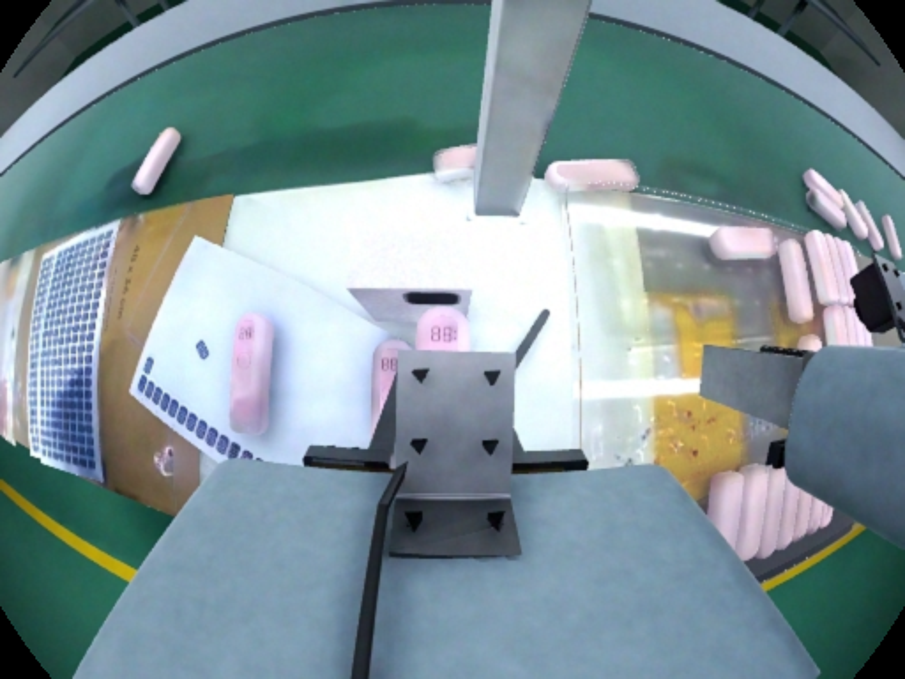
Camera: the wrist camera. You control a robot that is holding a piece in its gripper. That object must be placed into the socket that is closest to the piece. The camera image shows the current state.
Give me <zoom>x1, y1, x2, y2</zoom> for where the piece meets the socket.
<zoom>370, 220, 550, 400</zoom>
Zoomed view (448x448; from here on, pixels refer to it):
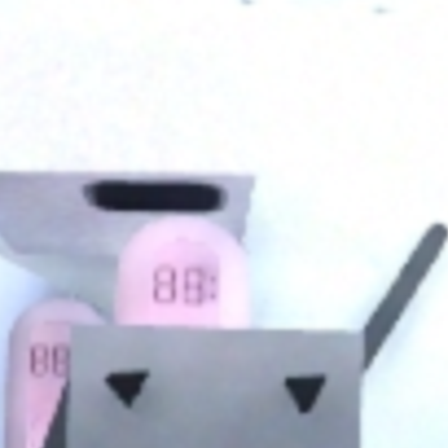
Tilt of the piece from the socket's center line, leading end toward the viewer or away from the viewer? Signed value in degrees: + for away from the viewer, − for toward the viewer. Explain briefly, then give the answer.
If it were straight, the piece would be seen about 76° from end-on
It's seen about 68° from end-on
Its tail end leans 76 - 68 = 8° toward the viewer, so its leading end points away from the viewer
Answer: 8
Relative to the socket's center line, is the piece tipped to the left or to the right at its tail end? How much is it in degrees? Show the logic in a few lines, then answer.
Leading end at (183, 228)
20 mm back along its center line: (181, 308)
If it were straight, that would be at (181, 311)
The difference has a component of 0.1 px to the left
At about 4.32 px/mm, that's 0.1 / 4.32 = 0.0 mm
Its tail end leans asin(0.0 / 20) = 0° that way
Answer: 0 deg
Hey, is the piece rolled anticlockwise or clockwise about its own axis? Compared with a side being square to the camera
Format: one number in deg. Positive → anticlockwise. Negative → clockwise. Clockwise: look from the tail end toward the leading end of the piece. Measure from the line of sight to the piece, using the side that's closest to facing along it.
-3
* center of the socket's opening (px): (155, 198)
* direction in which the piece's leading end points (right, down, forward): [0.02, -0.95, 0.30]
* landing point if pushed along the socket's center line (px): (184, 196)
